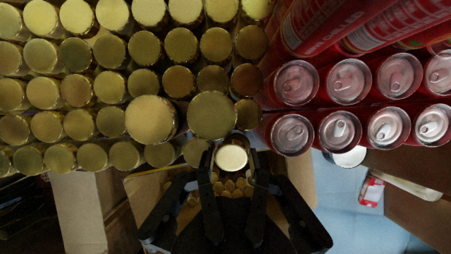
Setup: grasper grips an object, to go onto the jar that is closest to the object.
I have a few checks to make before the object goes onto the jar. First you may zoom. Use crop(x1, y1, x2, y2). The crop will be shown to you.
crop(180, 100, 280, 200)
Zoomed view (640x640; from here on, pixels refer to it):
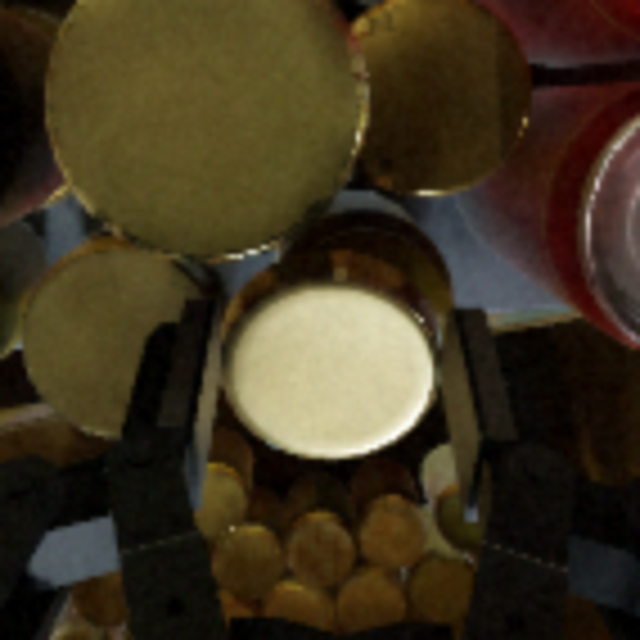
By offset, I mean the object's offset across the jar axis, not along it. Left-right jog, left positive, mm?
-10.5 mm
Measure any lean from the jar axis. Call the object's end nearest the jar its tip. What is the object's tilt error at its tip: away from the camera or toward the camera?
The tip is off by 17° toward the camera.
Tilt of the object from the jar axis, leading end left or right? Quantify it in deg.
Right, 5°
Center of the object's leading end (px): [329, 345]
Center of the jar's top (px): [369, 324]
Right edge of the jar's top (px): [455, 304]
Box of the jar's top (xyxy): [281, 237, 456, 409]
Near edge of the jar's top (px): [349, 239]
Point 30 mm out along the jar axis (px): [382, 363]
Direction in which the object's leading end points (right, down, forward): [0.03, -0.39, 0.92]
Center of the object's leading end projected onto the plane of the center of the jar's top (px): [327, 329]
